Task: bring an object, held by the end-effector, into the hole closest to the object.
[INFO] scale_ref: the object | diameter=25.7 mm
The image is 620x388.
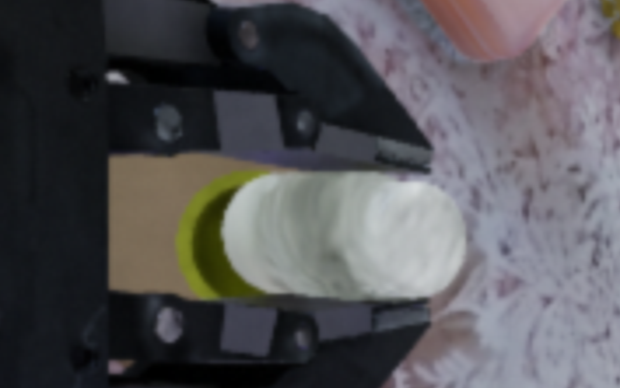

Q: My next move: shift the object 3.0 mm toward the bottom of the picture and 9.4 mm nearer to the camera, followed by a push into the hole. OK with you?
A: No. That move goes the wrong way. Move the object 3.0 mm toward the bottom of the picture and 9.4 mm further from the camera. Then slide it straight in.
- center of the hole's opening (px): (259, 245)
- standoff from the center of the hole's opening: 25.1 mm
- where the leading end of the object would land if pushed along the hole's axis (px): (217, 229)
